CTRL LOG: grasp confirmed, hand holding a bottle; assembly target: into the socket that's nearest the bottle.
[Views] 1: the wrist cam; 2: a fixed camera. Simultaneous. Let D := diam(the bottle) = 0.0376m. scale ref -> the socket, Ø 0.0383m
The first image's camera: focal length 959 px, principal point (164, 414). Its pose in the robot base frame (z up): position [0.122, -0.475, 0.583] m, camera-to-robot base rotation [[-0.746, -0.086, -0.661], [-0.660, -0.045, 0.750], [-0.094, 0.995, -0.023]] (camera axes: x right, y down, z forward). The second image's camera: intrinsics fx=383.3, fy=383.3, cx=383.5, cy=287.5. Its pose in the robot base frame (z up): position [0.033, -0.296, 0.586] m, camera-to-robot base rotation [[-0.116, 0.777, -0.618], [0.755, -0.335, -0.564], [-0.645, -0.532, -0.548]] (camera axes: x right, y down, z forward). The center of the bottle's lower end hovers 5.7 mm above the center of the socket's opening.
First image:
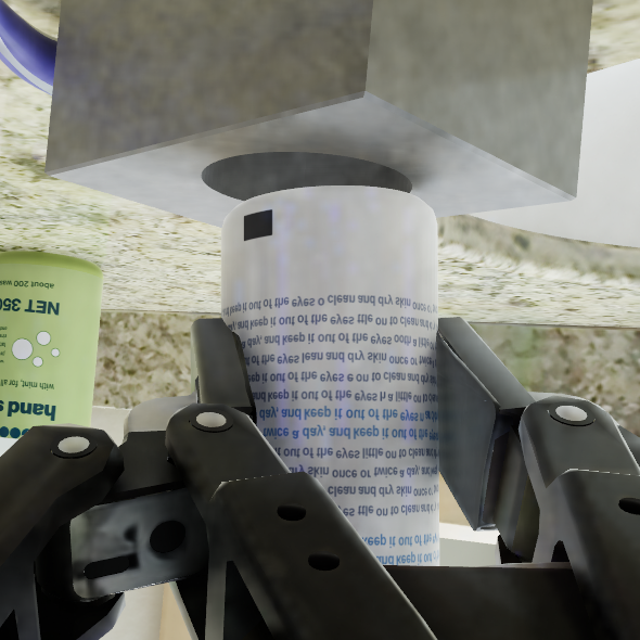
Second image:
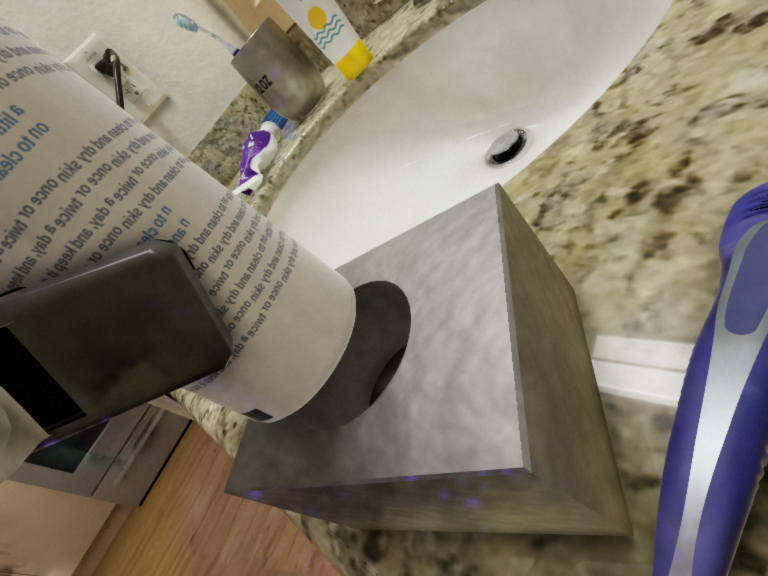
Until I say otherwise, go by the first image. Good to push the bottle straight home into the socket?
Not yet. Tilt the bottle's tail end 5 deg left, pivoting on its leading end. Move the bottle 4.4 mm left and 5.5 mm to the far side. Then slide it straight in.
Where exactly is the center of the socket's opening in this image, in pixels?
(305, 184)
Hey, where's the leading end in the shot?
(327, 208)
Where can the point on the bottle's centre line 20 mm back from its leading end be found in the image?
(327, 321)
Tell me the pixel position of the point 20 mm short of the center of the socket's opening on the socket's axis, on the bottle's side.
(295, 292)
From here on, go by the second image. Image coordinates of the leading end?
(308, 349)
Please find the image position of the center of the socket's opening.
(346, 348)
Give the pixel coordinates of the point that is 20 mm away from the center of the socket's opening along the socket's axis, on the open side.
(279, 305)
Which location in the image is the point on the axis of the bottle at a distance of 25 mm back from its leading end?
(213, 292)
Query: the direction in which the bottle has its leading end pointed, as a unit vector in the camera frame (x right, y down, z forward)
[0.69, 0.55, 0.47]
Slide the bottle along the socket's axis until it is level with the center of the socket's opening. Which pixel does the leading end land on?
(325, 360)
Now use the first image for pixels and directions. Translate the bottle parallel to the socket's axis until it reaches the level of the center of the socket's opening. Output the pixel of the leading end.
(330, 177)
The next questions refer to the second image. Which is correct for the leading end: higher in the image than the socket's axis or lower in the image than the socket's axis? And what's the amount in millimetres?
4.9 mm lower
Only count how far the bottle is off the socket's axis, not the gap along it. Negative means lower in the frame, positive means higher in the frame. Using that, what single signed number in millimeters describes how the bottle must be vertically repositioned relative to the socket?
+4.9 mm
